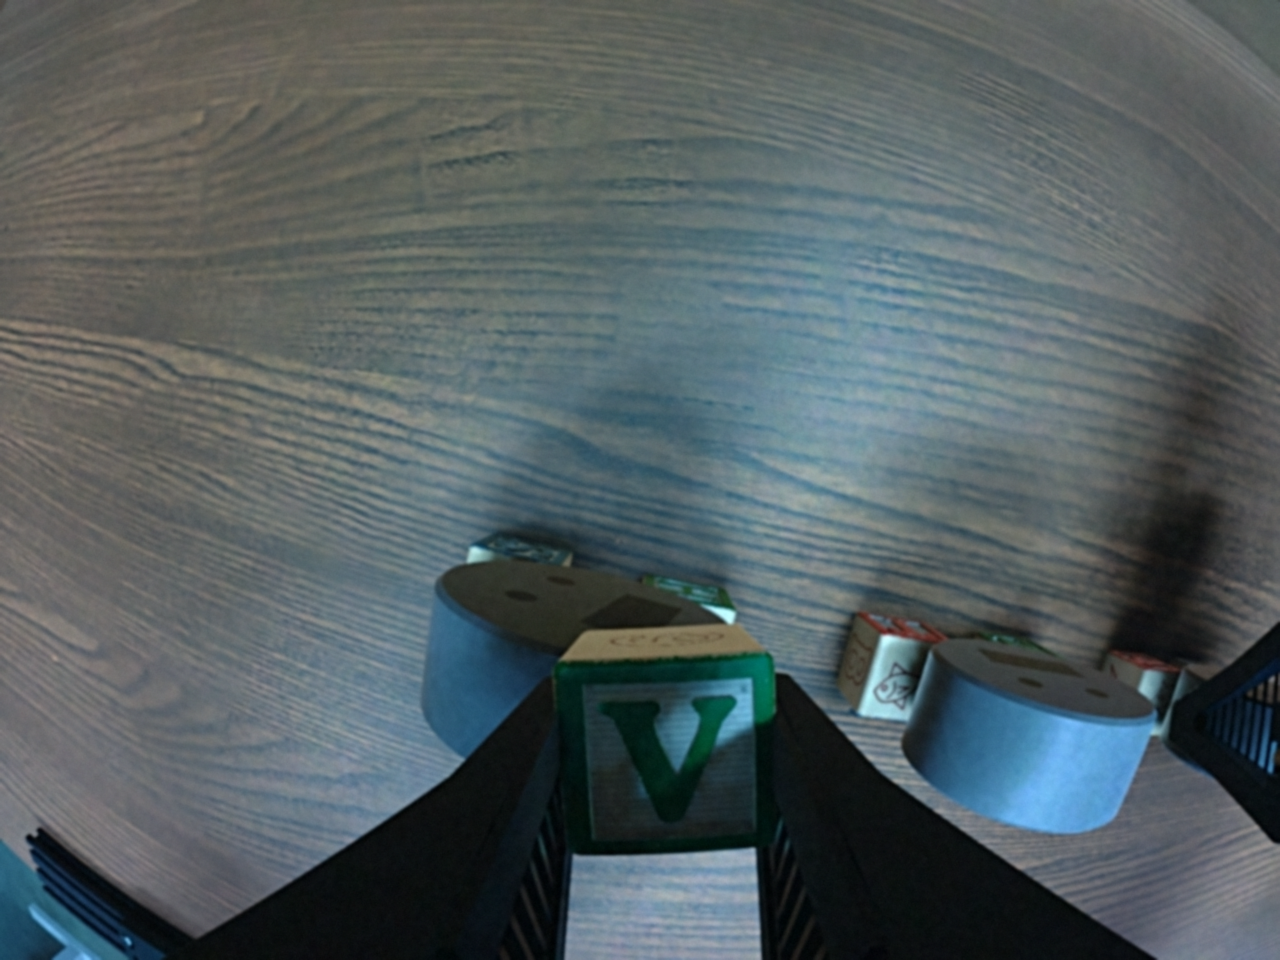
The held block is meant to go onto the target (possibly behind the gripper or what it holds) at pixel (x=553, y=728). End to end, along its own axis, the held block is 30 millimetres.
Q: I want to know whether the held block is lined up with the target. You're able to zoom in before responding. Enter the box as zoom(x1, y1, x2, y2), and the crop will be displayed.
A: zoom(430, 450, 940, 960)
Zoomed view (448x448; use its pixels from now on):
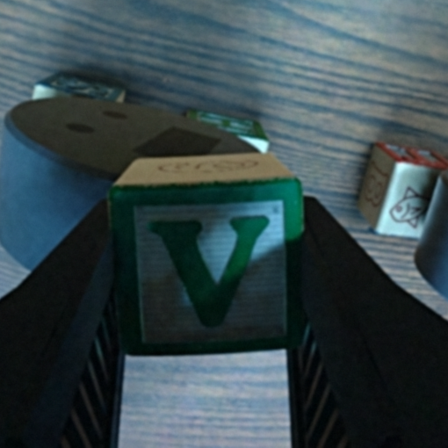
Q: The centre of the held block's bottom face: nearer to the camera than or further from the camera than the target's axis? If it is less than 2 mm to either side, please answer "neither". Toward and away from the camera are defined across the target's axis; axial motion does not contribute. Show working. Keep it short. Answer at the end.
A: Leading end at [206, 224], target at [108, 244]
Gap along the axis ≈ 4.1 mm
Pushed straight on, it lands at [206, 217]
Its miss has a component of 44.7 px nearer to the camera
Scale that way ≈ 4.1 px/mm
Offset = 44.7 / 4.1 = 10.9 mm
=> nearer
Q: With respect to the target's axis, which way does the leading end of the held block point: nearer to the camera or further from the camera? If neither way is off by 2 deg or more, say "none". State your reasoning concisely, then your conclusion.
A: If it were straight, the held block would be seen about 24° from end-on
It's seen about 15° from end-on
Its tail end leans 24 - 15 = 9° nearer to the camera, so its leading end points further from the camera
=> further
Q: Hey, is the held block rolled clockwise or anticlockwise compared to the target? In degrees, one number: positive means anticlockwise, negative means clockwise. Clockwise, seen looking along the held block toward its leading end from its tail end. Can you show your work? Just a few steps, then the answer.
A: Across its leading end, its midline runs from [135, 227] to [277, 220]
Matched to the target, that would run from [136, 210] to [275, 237]
So it's rolled about 15° anticlockwise
=> 15
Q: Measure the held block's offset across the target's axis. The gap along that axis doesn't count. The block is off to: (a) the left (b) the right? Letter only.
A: b
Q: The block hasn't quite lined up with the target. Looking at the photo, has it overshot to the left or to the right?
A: It has overshot to the right.
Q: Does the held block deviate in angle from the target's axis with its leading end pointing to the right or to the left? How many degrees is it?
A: 2 deg right
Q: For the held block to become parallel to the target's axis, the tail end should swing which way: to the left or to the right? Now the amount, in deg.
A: 2 deg right
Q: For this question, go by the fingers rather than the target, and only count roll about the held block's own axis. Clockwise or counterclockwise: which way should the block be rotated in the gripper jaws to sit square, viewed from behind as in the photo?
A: Clockwise
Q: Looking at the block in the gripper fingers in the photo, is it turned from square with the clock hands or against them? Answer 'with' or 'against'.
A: against
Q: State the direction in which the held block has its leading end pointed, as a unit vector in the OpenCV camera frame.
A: [0.03, 0.11, 0.99]
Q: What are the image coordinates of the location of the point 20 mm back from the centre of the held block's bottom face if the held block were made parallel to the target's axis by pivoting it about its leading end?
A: [207, 271]
